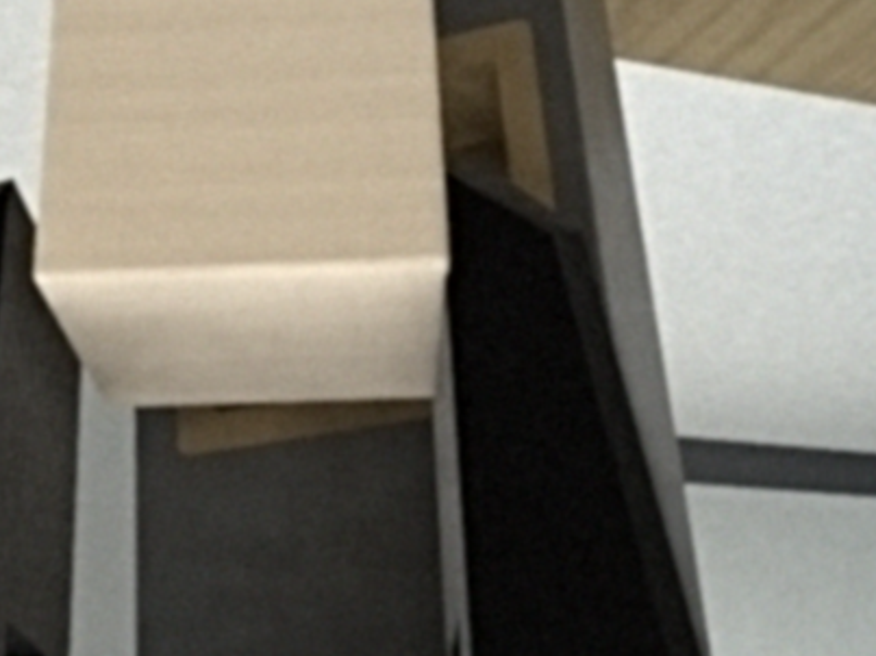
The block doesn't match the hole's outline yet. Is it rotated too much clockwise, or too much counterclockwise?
It's rotated too much clockwise.

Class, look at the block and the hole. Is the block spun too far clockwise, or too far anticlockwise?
clockwise

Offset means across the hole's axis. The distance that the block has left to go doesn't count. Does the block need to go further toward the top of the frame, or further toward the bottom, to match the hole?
Further toward the top

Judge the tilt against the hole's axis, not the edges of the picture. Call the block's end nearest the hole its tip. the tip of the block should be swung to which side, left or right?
right

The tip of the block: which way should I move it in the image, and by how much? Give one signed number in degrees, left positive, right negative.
-18°

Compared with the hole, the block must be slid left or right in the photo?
Right

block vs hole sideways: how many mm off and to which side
2 mm, left
